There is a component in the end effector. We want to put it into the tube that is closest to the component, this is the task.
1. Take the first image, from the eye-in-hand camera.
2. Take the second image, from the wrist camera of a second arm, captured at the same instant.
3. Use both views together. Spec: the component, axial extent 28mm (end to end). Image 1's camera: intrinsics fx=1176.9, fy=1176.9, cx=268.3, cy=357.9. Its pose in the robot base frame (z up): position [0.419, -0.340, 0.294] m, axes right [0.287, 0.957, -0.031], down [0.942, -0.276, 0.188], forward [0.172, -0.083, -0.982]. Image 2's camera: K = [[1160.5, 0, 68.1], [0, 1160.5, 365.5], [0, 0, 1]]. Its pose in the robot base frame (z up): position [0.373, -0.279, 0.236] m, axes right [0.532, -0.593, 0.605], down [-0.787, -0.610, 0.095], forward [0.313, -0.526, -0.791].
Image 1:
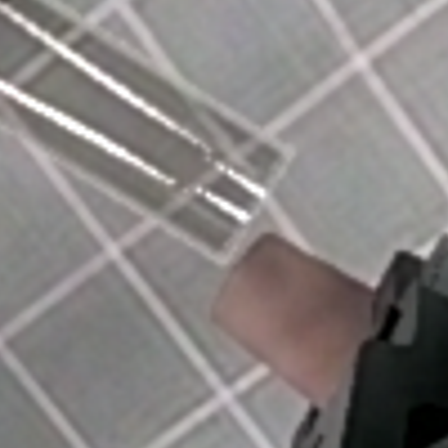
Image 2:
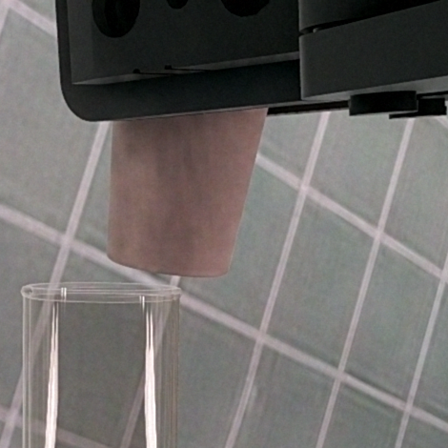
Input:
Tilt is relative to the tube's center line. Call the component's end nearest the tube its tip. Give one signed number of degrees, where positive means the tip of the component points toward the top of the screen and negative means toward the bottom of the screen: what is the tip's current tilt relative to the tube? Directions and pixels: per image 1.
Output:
2

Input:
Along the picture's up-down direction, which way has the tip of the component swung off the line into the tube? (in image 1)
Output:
Upward

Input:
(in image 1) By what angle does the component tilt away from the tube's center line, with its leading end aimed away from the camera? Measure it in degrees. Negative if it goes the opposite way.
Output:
9

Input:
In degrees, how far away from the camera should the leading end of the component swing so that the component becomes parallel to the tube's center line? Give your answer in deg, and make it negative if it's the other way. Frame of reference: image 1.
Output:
-9

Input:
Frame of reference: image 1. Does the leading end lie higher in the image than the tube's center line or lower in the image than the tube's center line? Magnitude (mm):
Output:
9.6 mm lower

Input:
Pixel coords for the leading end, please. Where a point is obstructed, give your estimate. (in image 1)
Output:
(238, 275)

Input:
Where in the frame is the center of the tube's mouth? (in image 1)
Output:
(259, 208)

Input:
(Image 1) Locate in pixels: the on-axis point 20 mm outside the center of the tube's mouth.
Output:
(378, 283)

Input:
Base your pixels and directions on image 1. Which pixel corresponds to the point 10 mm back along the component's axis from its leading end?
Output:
(296, 314)

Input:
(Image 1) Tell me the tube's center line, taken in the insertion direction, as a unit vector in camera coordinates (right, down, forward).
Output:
[-0.85, -0.52, -0.07]

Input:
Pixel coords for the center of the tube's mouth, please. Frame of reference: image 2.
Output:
(101, 287)

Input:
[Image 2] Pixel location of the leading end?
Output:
(166, 266)

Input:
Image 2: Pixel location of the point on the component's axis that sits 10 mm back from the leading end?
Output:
(178, 186)

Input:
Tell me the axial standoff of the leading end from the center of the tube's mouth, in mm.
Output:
2.4

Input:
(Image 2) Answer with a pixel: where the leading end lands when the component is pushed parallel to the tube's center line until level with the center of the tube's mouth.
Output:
(166, 285)

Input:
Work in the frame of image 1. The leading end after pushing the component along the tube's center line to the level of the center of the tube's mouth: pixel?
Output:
(223, 266)

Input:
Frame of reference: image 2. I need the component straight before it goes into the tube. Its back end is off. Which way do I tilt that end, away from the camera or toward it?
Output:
Away from the camera.
